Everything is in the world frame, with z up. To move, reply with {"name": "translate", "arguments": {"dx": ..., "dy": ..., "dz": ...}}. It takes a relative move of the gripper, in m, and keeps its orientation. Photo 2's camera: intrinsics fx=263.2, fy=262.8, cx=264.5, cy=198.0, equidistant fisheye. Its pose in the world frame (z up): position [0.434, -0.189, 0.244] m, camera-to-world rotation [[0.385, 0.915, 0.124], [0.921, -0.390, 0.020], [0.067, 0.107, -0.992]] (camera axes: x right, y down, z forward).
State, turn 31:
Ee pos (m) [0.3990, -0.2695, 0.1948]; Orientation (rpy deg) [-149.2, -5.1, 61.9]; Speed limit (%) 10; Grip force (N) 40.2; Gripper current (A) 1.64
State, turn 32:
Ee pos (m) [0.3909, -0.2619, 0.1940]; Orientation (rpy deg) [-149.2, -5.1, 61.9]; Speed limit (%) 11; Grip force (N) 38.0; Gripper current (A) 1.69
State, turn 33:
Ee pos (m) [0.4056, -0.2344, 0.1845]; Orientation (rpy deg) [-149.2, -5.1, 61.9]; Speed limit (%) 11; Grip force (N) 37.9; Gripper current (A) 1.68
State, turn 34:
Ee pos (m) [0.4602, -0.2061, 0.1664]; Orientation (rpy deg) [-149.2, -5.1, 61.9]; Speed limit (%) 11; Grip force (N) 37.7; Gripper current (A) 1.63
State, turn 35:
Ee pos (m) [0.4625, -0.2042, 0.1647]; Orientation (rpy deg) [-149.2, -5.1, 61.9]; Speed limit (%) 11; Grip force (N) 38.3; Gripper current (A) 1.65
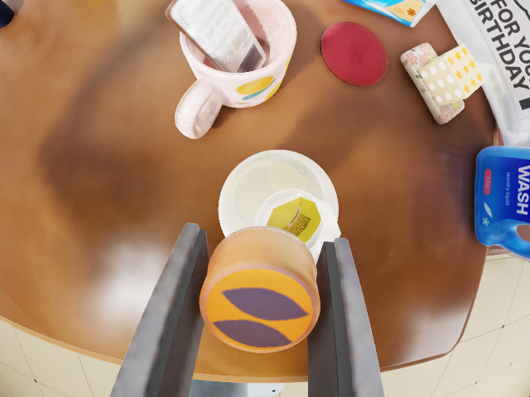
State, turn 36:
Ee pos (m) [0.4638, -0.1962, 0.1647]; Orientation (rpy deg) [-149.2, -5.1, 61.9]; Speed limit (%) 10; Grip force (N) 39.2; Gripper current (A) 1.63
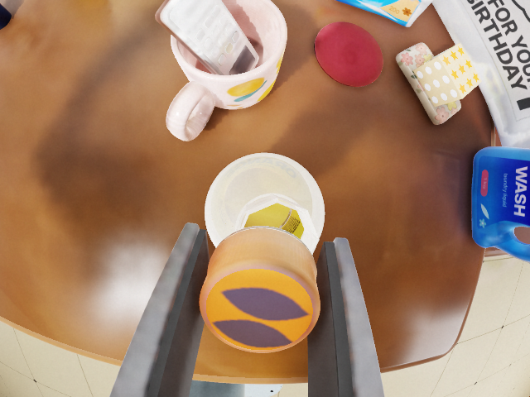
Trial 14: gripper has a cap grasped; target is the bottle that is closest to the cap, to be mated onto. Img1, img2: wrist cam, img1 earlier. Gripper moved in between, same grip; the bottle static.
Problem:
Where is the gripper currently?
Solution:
[0.4638, -0.1962, 0.1647]
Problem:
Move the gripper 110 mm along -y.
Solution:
{"name": "translate", "arguments": {"dx": 0.0000, "dy": -0.1100, "dz": 0.0000}}
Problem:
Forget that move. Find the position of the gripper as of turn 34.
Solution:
[0.4602, -0.2061, 0.1664]
